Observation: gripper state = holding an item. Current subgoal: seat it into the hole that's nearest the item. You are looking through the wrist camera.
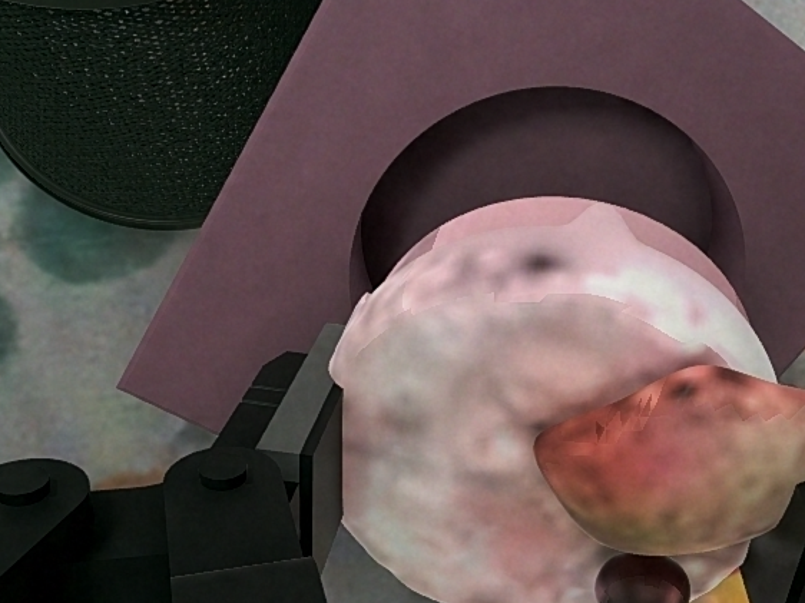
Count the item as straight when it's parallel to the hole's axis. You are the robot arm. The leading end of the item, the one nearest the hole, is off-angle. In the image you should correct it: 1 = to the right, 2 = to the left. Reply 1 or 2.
2
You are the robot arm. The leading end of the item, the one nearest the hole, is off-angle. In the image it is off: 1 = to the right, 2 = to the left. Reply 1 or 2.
1
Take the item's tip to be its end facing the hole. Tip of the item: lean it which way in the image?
Left
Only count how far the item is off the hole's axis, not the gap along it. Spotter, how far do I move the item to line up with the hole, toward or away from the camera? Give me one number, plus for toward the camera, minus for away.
+6.1 mm
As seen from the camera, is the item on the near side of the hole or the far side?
far
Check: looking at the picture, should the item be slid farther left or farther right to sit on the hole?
Farther right
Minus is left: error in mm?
-1.3 mm
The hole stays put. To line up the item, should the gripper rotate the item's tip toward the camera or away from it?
Rotate the tip 6° away from the camera.
